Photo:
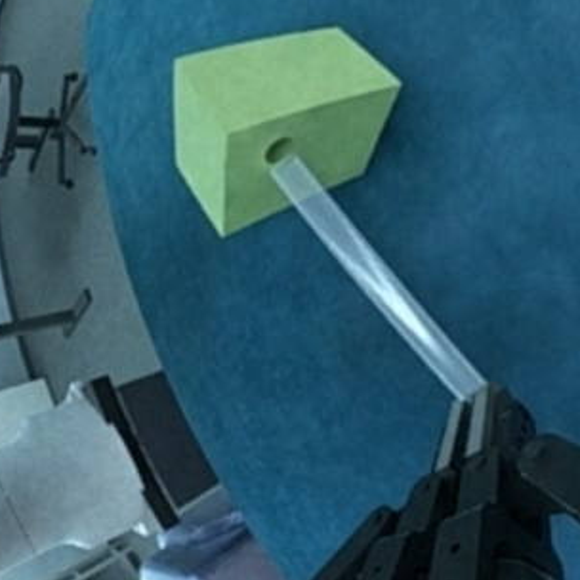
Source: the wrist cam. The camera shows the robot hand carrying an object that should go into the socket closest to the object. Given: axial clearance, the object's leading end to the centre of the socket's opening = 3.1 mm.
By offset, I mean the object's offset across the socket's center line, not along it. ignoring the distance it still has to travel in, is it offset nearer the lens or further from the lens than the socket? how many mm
further from the lens, 3.3 mm

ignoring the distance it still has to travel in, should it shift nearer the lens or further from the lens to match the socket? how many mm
nearer the lens, 3.3 mm

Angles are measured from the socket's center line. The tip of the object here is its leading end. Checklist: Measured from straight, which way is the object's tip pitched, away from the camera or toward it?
The tip is pitched 14° toward the camera.

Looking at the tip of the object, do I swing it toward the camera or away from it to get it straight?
Away
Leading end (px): (283, 164)
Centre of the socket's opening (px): (279, 150)
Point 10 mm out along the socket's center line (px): (295, 169)
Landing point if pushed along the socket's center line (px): (278, 158)
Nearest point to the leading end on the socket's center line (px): (284, 156)
